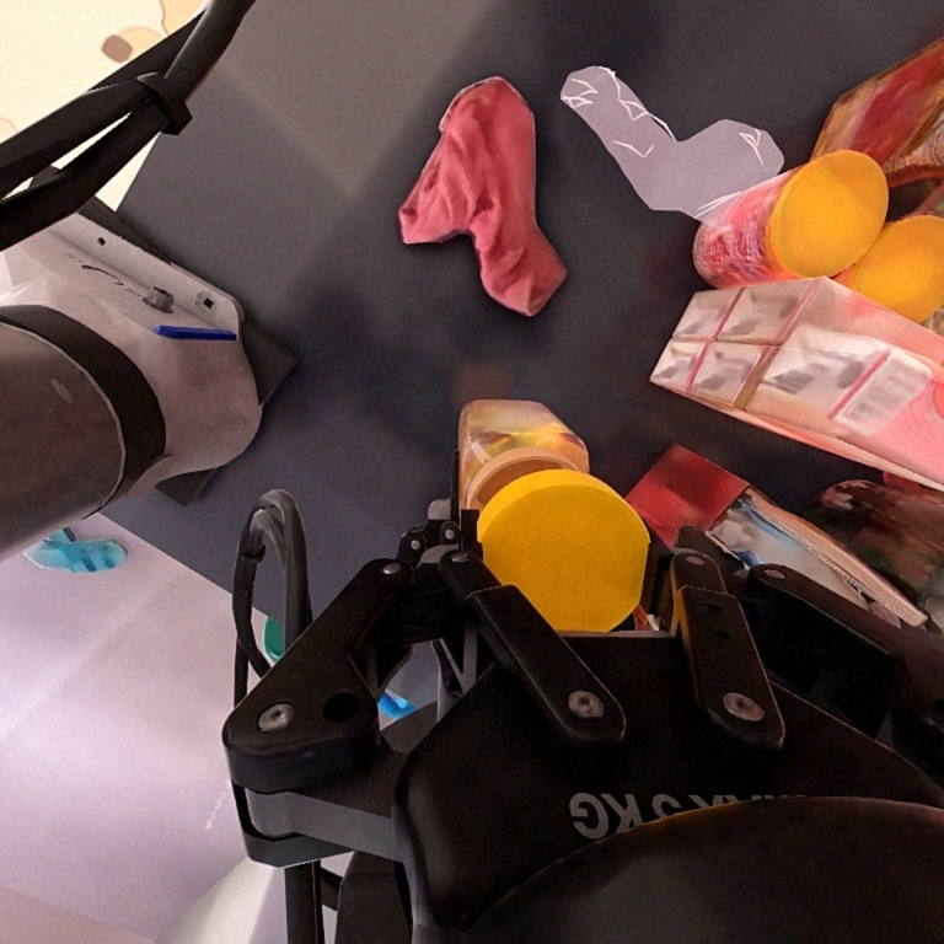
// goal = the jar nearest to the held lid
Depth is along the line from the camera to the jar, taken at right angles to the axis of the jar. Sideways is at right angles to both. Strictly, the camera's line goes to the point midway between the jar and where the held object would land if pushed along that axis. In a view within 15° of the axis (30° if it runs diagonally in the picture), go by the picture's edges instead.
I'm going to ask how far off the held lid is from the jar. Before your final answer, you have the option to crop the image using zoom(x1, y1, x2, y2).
zoom(460, 420, 700, 660)
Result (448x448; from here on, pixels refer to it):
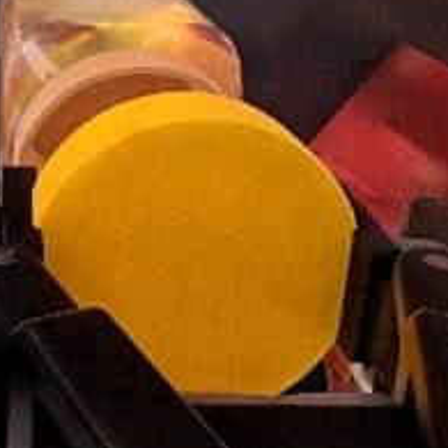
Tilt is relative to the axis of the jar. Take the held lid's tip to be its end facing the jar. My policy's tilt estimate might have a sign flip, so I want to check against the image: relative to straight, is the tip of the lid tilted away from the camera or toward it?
The tip is tilted away from the camera.
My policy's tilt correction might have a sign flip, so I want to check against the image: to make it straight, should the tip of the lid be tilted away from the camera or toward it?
The tip should be tilted toward the camera.
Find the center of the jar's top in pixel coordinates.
(136, 182)
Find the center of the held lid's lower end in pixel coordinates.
(175, 239)
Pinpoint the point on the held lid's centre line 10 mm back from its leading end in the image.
(186, 264)
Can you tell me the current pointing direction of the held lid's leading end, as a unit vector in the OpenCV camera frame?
[-0.01, -0.28, 0.96]
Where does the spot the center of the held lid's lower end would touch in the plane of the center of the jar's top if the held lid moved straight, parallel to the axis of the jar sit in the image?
(150, 181)
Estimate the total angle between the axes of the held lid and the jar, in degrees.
4°
